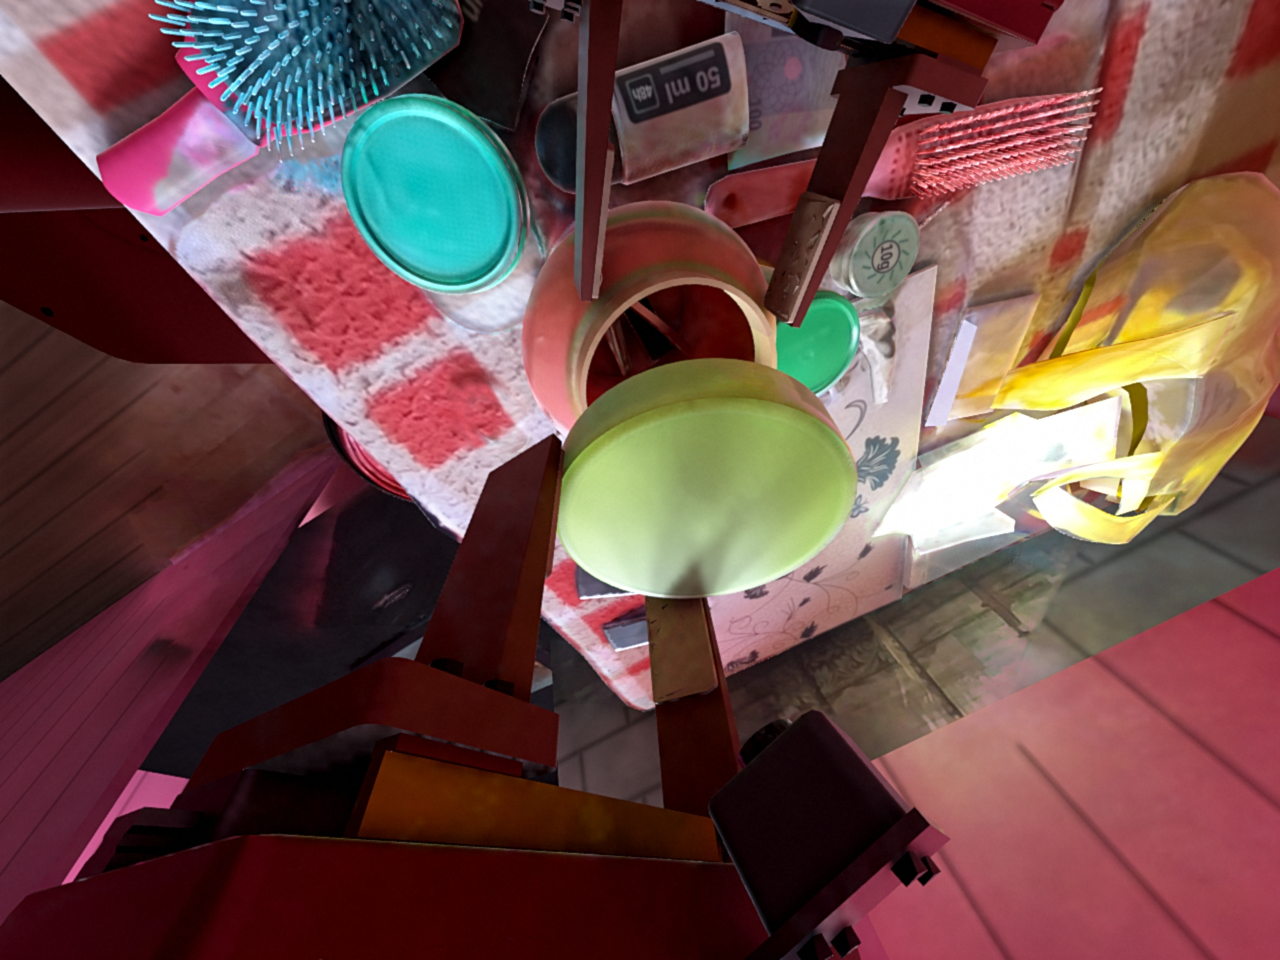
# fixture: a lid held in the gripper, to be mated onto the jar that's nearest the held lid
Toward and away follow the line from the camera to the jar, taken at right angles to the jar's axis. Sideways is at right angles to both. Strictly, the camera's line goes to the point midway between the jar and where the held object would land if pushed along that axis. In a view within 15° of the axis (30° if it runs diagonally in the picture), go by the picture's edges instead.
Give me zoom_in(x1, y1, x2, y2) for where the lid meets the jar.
zoom_in(370, 170, 830, 630)
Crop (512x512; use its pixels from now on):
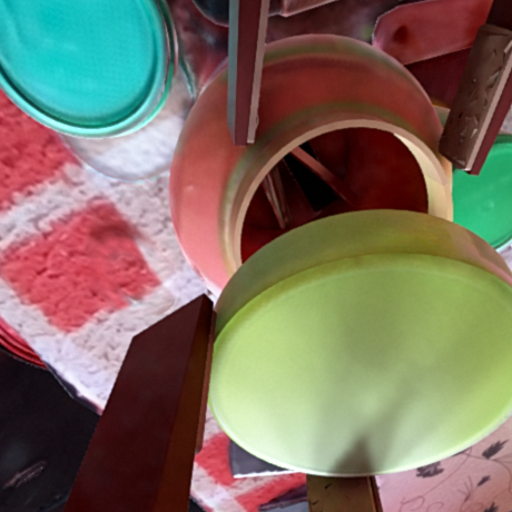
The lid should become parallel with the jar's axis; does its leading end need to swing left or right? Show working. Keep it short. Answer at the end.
Leading end at [362, 349]
10 mm back along its center line: [367, 376]
If it were straight, that would be at [375, 371]
The difference has a component of 9.6 px left
At about 3.83 px/mm, that's 9.6 / 3.83 = 2.5 mm
Its tail end leans asin(2.5 / 10) = 14° that way, so its leading end points right
Final answer: left
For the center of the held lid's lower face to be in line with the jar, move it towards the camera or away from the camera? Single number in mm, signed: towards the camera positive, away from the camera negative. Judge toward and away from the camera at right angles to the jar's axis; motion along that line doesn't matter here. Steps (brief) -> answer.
Leading end at [362, 349], jar at [347, 244]
Gap along the axis ≈ 44.7 mm
Pushed straight on, it lands at [319, 277]
Its miss has a component of 10.8 px away from the camera
Scale that way ≈ 2.48 px/mm
Offset = 10.8 / 2.48 = 4.4 mm
Final answer: 4.4
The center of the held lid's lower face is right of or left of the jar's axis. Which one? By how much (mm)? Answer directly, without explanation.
14.5 mm left
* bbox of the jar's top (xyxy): [234, 119, 451, 339]
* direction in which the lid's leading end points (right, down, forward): [-0.03, -0.70, 0.71]
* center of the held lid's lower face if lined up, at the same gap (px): [399, 309]
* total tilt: 15°
